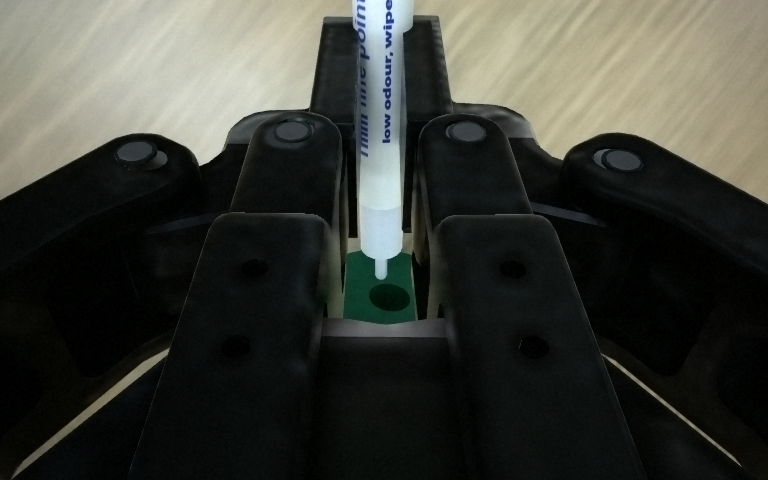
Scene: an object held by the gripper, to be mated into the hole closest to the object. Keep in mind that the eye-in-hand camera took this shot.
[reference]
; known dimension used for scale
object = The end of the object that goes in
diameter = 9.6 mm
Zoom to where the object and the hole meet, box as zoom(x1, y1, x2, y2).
zoom(300, 150, 500, 350)
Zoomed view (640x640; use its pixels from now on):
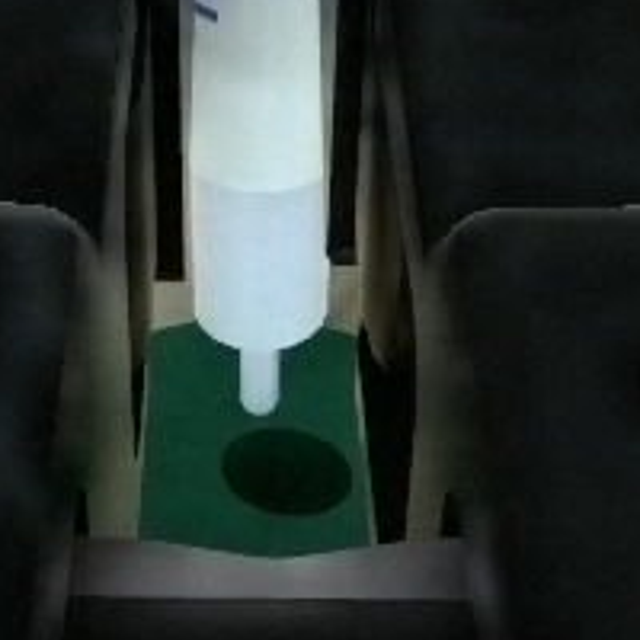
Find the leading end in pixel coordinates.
[259, 410]
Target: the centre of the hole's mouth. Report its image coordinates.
[286, 470]
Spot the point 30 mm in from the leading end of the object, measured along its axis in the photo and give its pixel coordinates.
[262, 83]
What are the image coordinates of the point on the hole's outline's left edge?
[220, 458]
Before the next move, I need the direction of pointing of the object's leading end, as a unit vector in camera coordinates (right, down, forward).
[-0.01, 0.76, 0.65]
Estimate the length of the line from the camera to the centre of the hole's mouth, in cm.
15.8 cm
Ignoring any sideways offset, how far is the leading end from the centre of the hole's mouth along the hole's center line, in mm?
4.3 mm
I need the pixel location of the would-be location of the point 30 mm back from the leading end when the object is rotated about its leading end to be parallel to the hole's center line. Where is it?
[318, 67]
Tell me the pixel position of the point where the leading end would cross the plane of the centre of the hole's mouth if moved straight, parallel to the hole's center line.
[252, 453]
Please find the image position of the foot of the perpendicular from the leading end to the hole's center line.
[294, 428]
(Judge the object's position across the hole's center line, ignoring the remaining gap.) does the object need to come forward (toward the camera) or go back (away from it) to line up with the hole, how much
forward, 1.3 mm
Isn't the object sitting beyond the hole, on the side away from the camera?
Yes
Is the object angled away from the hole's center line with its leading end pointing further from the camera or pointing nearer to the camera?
further
